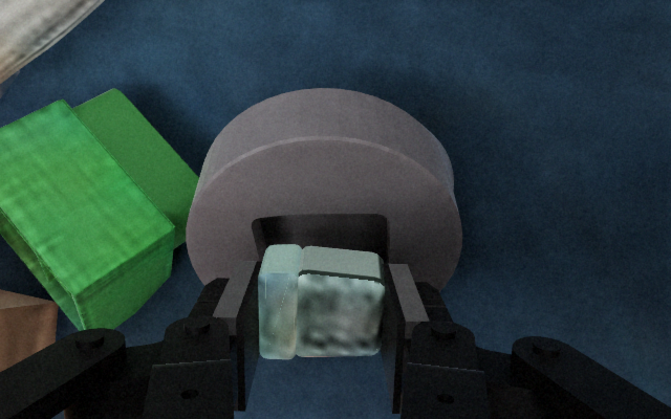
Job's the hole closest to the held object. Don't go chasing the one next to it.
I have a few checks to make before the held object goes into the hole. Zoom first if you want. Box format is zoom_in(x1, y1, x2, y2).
zoom_in(220, 169, 470, 419)
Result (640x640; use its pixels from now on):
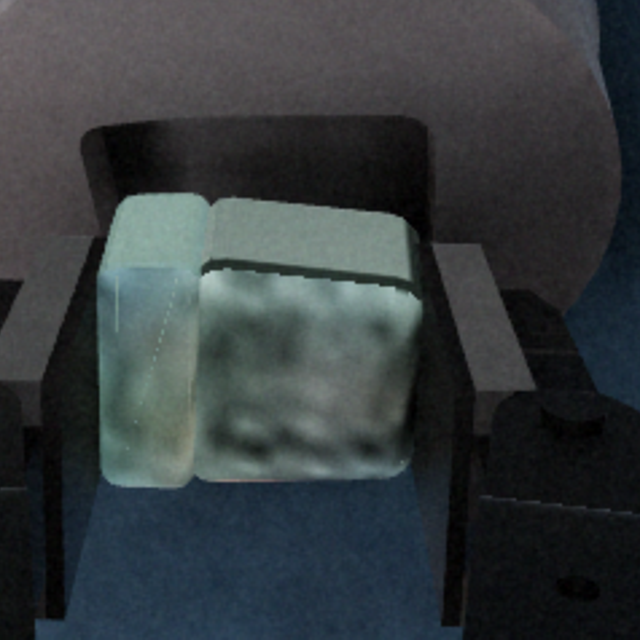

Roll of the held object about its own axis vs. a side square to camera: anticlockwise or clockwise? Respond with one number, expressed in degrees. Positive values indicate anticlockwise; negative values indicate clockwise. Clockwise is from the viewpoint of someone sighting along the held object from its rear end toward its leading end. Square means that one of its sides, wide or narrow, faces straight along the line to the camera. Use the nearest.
-0.5

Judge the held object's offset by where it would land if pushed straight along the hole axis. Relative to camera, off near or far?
Far

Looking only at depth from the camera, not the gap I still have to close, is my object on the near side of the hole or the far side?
It's on the far side.

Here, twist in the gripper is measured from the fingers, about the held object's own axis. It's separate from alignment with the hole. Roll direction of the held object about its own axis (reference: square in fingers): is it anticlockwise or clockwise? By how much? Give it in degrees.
clockwise, 0.6°

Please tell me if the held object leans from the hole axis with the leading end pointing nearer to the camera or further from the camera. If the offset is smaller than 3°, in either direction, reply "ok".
further

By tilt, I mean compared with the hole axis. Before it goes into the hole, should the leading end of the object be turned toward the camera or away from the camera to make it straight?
toward

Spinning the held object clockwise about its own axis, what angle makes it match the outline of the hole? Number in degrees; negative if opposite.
-7.6
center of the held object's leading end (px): [263, 296]
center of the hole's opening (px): [267, 215]
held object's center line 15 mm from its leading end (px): [262, 361]
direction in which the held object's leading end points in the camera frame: [-0.01, -0.32, 0.95]
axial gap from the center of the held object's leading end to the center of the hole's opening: 0.0068 m
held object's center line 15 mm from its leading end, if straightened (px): [261, 403]
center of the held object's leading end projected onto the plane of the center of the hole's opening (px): [264, 251]
